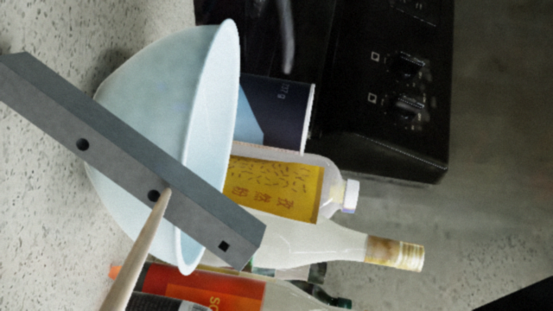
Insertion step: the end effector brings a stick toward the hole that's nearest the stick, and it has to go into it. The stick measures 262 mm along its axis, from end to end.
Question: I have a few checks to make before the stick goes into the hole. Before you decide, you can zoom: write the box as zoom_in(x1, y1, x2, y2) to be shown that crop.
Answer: zoom_in(110, 130, 210, 230)
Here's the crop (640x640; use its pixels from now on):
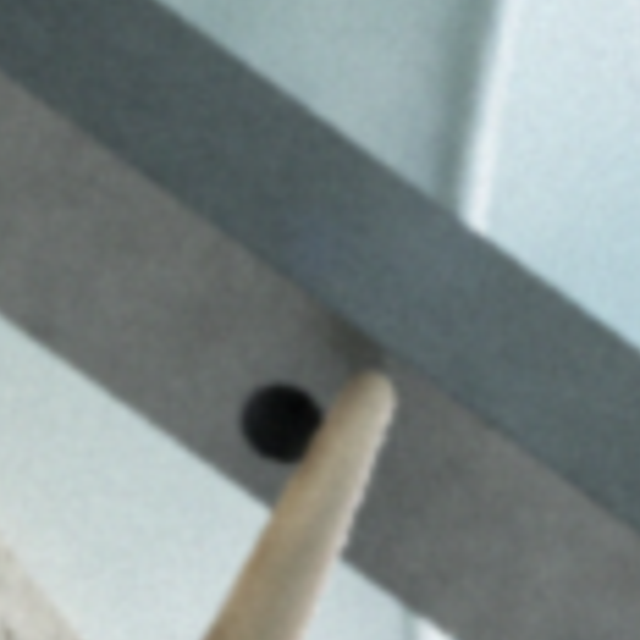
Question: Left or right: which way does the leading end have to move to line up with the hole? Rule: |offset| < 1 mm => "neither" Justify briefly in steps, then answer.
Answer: Leading end at (372,388), hole at (282,423)
Gap along the axis ≈ 2.0 mm
Pushed straight in, it lands at (379,379)
Its miss has a component of 99.3 px right
Scale that way ≈ 13.53 px/mm
Offset = 99.3 / 13.53 = 7.3 mm
So: left
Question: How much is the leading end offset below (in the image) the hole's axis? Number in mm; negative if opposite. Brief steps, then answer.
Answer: Leading end at (372,388), hole at (282,423)
Gap along the axis ≈ 2.0 mm
Pushed straight in, it lands at (379,379)
Its miss has a component of 46.8 px up in the image
Scale that way ≈ 13.25 px/mm
Offset = 46.8 / 13.25 = 3.5 mm
So: -3.5
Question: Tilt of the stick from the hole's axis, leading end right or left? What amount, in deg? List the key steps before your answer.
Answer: Leading end at (372,388)
30 mm back along its center line: (309,524)
If it were straight, that would be at (244,527)
The difference has a component of 63.8 px right
At about 15.21 px/mm, that's 63.8 / 15.21 = 4.2 mm
Its tail end leans asin(4.2 / 30) = 8° that way, so its leading end points left
So: left, 8 deg
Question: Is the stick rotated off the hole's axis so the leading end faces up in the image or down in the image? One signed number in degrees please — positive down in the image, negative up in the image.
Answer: 0
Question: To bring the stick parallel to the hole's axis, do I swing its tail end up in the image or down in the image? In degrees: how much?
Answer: 0 deg
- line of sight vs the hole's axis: 25 deg
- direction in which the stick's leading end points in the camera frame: [-0.04, -0.24, 0.97]
